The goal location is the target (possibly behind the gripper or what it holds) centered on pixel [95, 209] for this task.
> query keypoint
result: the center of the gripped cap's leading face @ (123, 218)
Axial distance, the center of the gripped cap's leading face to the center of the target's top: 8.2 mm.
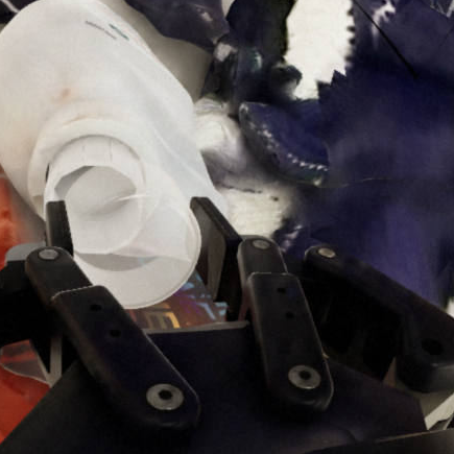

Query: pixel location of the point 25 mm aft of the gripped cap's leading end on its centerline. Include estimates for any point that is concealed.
(136, 253)

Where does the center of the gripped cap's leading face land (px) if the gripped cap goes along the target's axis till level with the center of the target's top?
(122, 208)

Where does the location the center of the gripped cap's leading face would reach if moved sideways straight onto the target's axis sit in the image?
(95, 219)

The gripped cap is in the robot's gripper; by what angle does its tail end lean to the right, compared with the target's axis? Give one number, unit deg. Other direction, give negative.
7.0

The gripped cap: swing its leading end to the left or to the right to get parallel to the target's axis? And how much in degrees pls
Right, 7.0°
